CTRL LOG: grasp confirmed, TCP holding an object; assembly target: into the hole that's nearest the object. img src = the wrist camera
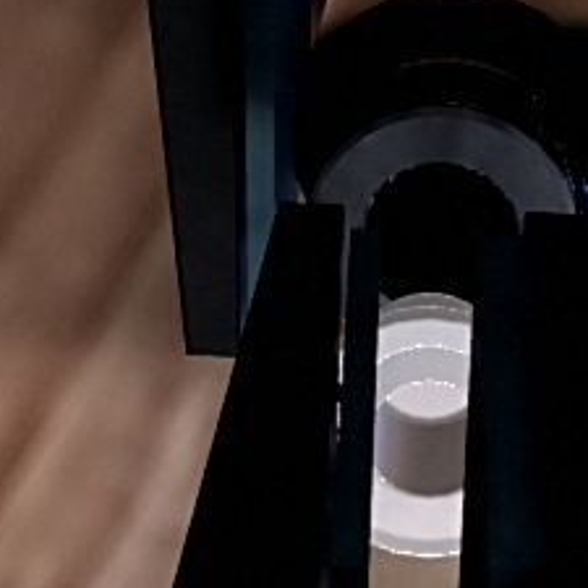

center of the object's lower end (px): [429, 358]
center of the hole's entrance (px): [440, 240]
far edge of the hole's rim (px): [430, 312]
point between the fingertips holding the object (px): [425, 424]
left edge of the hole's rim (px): [362, 229]
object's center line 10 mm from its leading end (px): [429, 423]
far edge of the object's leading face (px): [420, 425]
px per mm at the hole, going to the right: 14.3
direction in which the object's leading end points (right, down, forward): [0.03, -0.28, 0.96]
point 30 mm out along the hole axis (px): [414, 423]
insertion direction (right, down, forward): [0.09, -0.26, 0.96]
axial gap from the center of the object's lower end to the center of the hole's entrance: 6 mm
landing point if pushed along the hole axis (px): [434, 324]
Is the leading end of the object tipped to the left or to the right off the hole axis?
left
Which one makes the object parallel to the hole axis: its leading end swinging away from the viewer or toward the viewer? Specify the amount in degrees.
1 degree away
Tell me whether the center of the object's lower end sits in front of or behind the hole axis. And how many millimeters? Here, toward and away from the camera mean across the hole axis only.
6 mm behind
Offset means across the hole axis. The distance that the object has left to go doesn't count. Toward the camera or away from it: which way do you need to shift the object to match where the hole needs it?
Toward
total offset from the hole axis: 6 mm
